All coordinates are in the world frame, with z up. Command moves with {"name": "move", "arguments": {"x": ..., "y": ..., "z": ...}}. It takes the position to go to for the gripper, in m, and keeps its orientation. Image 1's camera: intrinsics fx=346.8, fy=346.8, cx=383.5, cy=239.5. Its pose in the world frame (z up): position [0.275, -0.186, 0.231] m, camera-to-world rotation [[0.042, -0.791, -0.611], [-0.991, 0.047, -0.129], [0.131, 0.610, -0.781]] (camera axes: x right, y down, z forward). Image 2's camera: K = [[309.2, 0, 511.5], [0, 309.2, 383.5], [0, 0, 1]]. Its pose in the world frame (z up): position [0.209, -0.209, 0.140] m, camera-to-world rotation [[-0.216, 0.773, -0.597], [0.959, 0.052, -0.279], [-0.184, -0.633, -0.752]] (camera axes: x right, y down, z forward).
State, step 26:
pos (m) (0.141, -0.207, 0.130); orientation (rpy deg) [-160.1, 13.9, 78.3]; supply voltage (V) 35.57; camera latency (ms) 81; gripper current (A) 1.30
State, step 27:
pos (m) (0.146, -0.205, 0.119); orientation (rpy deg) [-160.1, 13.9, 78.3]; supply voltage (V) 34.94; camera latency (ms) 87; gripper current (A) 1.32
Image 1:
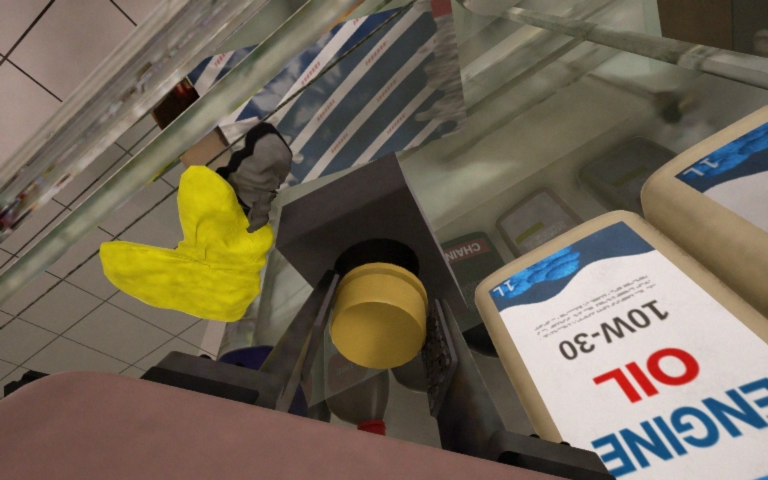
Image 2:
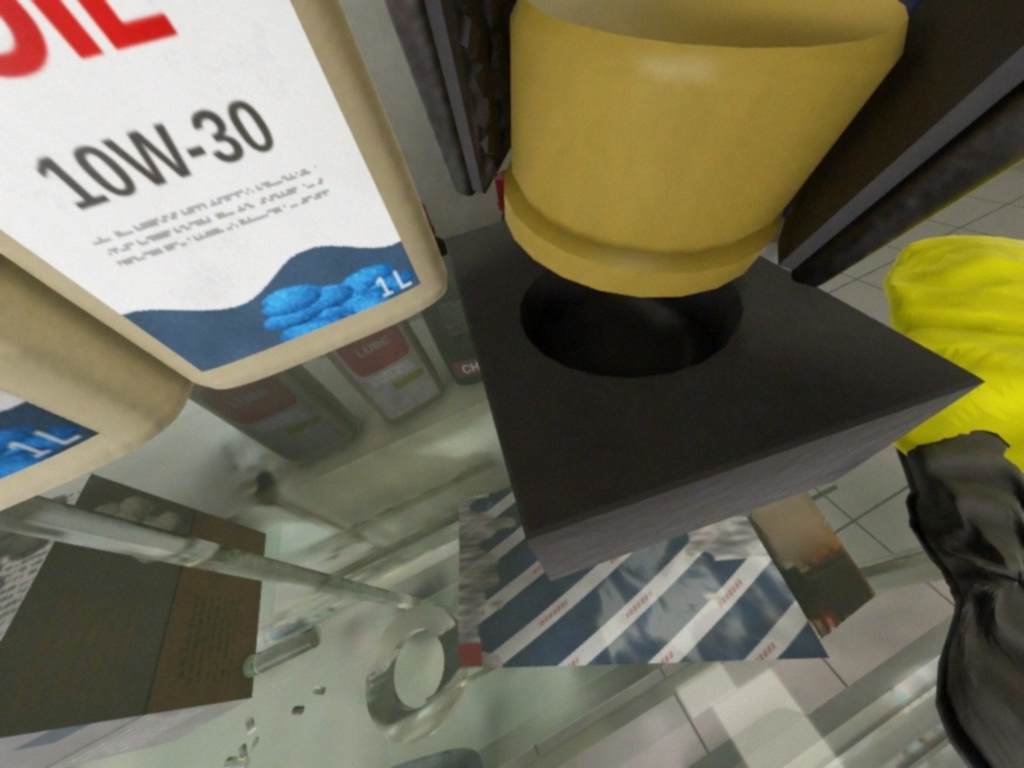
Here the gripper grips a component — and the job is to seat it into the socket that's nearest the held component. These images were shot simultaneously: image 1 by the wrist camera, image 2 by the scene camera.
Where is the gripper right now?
(0.146, -0.205, 0.119)
